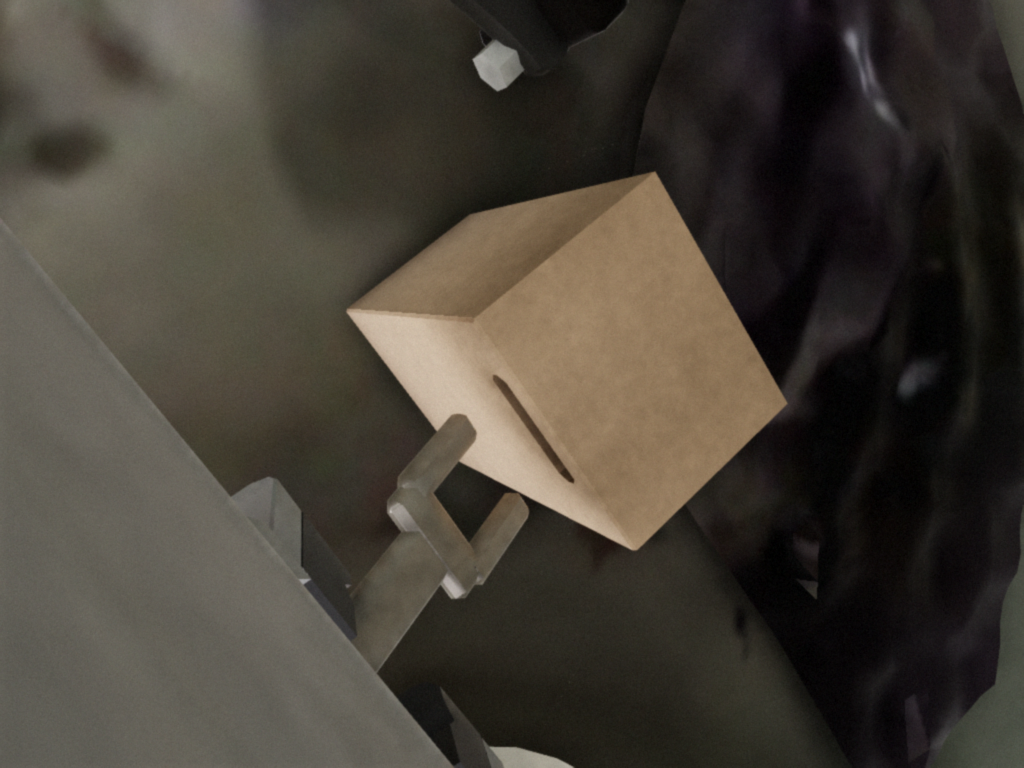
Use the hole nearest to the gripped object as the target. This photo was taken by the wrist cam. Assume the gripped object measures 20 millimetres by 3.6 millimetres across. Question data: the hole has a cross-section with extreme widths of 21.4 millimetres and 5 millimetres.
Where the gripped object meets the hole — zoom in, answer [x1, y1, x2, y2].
[170, 290, 640, 760]
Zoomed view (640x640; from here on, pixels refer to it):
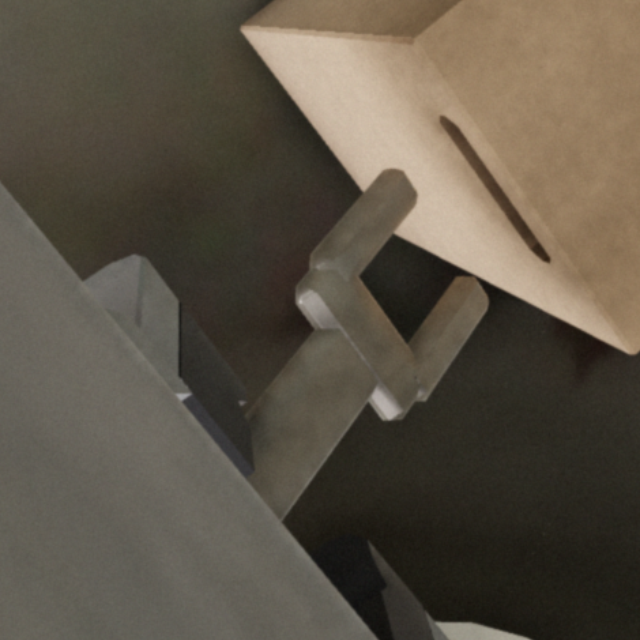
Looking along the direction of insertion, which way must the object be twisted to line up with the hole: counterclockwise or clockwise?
counterclockwise
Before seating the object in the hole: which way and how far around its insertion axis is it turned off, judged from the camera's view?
clockwise 2°
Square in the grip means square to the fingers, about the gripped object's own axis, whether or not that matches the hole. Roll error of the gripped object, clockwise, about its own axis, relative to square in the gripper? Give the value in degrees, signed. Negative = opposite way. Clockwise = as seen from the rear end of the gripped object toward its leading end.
0
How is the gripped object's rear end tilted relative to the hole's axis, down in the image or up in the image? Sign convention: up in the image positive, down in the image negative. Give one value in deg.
-9
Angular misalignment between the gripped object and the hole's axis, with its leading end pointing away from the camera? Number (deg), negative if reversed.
26
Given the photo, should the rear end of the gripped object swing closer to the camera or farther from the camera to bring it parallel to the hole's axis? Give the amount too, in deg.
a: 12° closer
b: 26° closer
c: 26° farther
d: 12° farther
c
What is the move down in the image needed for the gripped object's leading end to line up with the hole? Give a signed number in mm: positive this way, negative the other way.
0.3
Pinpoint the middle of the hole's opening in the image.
(495, 191)
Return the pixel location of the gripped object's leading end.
(441, 234)
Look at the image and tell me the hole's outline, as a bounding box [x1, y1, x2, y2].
[433, 113, 556, 266]
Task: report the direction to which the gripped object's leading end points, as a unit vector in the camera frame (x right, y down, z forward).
[0.48, -0.58, 0.66]
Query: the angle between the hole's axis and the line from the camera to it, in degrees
76
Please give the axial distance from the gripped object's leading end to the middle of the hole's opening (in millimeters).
7.7
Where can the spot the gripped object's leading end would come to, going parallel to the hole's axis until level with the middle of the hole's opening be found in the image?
(493, 189)
